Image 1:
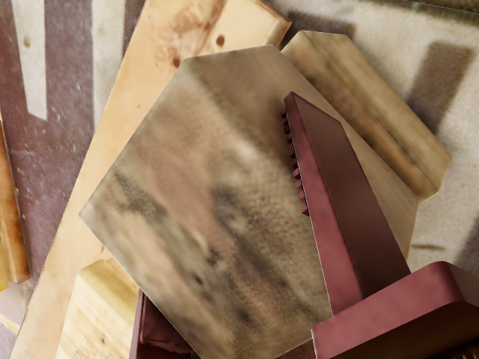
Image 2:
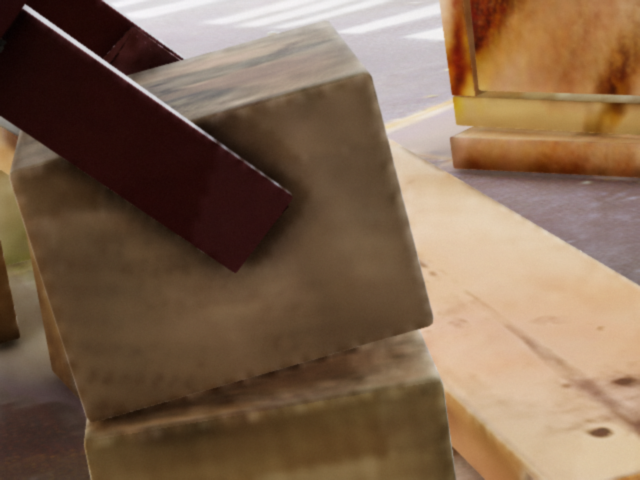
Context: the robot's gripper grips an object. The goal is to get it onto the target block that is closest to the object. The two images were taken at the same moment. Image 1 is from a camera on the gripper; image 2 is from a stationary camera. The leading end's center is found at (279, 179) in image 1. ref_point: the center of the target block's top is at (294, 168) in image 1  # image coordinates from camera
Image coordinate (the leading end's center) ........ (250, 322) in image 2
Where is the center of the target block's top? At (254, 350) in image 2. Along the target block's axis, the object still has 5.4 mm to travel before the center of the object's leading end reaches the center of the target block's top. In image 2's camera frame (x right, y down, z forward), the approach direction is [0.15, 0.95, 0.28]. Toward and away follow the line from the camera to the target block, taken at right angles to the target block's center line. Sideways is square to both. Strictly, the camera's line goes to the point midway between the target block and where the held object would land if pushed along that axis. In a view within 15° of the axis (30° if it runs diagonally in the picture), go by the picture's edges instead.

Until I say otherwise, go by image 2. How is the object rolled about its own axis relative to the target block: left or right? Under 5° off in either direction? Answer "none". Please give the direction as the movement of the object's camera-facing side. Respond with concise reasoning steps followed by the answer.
Across its leading end, its midline runs from (90, 368) to (409, 277)
Matched to the target block, that would run from (90, 366) to (409, 278)
So it's rolled about 1° right
Answer: none

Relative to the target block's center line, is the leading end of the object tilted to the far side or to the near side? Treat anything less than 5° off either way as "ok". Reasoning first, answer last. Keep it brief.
Leading end at (250, 322)
50 mm back along its center line: (198, 141)
If it were straight, that would be at (219, 136)
The difference has a component of 0.3 px to the near side
At about 0.85 px/mm, that's 0.3 / 0.85 = 0.4 mm
Its back end leans asin(0.4 / 50) = 0° that way
Answer: ok

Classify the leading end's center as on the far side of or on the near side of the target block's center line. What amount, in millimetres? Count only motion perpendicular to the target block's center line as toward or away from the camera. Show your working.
Image 2: leading end at (250, 322), target block at (254, 350)
Image 1: leading end at (279, 179), target block at (294, 168)
Let g be the gap along the axis, d the offset away from image 2's camera, and s the offset to the right in image 2
s ≈ 0.1 mm
In image 2 it looks 7.2 mm out along the axis: 0.94 g + 0.33 d = 7.2
In image 1 it looks 8.2 mm out along the axis: 0.47 g + 0.87 d + 0.15 s = 8.2
Solving: g = 5.4 mm, d = 6.5 mm
Answer: 6.5 mm to the far side

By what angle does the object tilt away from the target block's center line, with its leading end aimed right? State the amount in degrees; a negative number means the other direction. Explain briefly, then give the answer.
Leading end at (250, 322)
50 mm back along its center line: (198, 141)
If it were straight, that would be at (219, 136)
The difference has a component of 21.6 px left
At about 3.98 px/mm, that's 21.6 / 3.98 = 5.4 mm
Its back end leans asin(5.4 / 50) = 6° that way, so its leading end points right
Answer: 6

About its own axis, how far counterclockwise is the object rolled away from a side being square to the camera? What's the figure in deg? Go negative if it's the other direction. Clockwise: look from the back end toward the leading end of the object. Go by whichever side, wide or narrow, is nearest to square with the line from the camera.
-1

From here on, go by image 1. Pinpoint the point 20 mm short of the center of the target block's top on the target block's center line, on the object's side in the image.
(274, 180)

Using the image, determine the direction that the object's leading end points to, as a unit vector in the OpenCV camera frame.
[0.45, -0.34, 0.83]

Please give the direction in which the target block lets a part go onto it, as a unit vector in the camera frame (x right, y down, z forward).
[0.52, -0.26, 0.81]

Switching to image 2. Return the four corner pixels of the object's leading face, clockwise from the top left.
(92, 319), (386, 236), (436, 326), (88, 426)

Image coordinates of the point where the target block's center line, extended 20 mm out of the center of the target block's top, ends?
(242, 277)

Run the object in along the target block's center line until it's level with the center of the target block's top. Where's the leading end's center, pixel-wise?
(253, 342)

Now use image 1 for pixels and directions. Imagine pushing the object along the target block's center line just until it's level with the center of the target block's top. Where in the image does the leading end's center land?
(285, 176)
